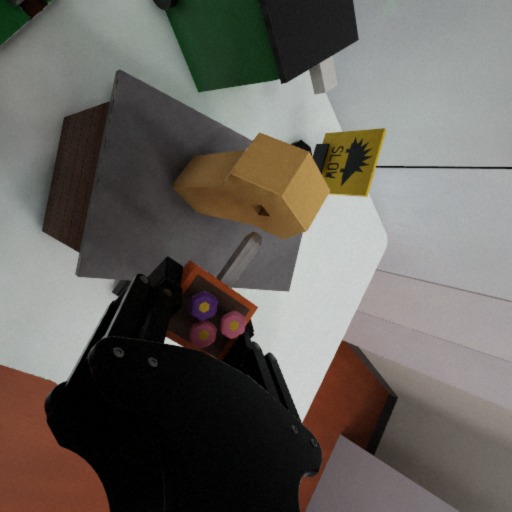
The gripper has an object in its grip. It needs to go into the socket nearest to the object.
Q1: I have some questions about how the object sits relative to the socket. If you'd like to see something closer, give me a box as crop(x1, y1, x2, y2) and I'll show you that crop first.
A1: crop(190, 170, 300, 280)
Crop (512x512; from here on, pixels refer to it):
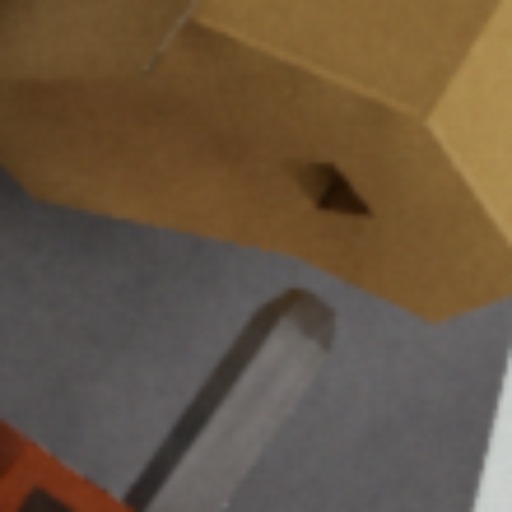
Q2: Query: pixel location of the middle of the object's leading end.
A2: (315, 300)
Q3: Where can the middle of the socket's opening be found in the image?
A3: (325, 187)
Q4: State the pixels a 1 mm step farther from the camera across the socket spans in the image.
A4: 3.9
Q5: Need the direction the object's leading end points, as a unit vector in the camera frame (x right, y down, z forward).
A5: [0.57, -0.82, 0.12]
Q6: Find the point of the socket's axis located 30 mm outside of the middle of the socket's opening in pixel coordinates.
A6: (171, 428)
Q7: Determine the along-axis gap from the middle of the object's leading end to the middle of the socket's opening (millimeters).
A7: 10.2 mm
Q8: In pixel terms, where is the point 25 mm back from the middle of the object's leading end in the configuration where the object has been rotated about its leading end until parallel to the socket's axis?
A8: (187, 505)
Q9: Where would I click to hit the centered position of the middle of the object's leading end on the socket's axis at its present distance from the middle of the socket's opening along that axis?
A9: (275, 266)
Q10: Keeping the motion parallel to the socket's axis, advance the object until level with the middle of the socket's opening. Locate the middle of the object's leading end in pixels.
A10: (364, 221)
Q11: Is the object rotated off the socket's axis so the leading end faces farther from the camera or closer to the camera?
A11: Closer
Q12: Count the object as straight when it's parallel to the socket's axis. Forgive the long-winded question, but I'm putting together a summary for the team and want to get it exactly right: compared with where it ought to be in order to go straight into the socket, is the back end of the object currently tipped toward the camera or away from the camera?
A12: Away
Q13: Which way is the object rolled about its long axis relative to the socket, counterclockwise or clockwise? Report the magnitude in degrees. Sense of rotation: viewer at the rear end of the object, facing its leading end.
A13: Unclear from this view: probably between 7° counterclockwise and 39° counterclockwise. A closer look or another angle would help.
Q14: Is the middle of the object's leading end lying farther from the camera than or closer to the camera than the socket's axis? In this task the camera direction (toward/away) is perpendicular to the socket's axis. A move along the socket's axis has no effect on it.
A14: Farther
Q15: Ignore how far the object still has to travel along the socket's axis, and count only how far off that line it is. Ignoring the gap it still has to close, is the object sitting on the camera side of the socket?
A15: No
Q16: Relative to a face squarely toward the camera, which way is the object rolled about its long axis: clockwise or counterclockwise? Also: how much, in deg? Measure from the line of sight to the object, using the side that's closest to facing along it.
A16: Can't tell exactly from this view: somewhere between 41° clockwise and 9° clockwise. I'd look again from closer, or from another side.
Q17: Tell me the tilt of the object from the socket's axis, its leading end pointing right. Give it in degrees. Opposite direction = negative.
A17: 3
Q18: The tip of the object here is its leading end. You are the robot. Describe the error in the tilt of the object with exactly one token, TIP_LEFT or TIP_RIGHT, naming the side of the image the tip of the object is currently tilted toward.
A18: TIP_RIGHT
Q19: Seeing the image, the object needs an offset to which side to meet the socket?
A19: The left
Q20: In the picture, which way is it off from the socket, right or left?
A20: right
